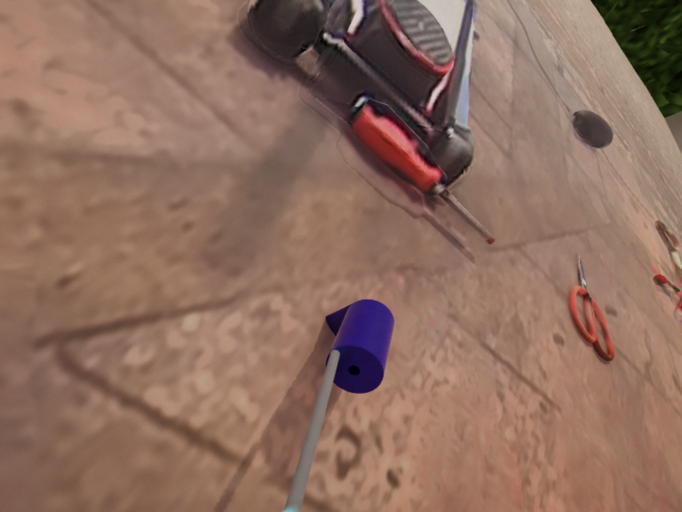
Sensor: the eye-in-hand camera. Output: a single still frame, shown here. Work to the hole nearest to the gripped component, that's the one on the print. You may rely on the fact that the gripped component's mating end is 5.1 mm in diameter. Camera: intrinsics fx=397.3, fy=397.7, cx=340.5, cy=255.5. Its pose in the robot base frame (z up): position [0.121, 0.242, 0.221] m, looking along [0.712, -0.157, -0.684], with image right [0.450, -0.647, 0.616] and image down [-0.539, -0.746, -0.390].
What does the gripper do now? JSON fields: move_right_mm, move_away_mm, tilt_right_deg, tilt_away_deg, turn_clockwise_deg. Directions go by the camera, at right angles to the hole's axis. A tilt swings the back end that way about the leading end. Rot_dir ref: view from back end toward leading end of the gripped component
{"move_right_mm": 12.8, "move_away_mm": 8.5, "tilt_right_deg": -4, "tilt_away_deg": 6, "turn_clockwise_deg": 0}
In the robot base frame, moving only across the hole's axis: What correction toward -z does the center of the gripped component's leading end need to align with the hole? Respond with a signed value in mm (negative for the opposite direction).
0.2
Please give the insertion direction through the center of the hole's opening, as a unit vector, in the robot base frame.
[0.95, 0.00, -0.32]
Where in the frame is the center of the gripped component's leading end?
[335, 353]
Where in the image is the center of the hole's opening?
[354, 370]
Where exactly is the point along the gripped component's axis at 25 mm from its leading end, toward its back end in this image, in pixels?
[327, 381]
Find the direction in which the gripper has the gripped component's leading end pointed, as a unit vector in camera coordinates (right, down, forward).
[0.14, -0.31, 0.94]
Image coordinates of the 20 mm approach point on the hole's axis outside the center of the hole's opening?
[346, 395]
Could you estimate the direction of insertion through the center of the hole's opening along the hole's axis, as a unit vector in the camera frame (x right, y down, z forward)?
[0.23, -0.39, 0.89]
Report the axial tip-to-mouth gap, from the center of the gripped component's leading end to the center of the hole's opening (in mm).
2.8
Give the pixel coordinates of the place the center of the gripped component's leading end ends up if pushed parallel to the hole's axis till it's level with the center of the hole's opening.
[336, 350]
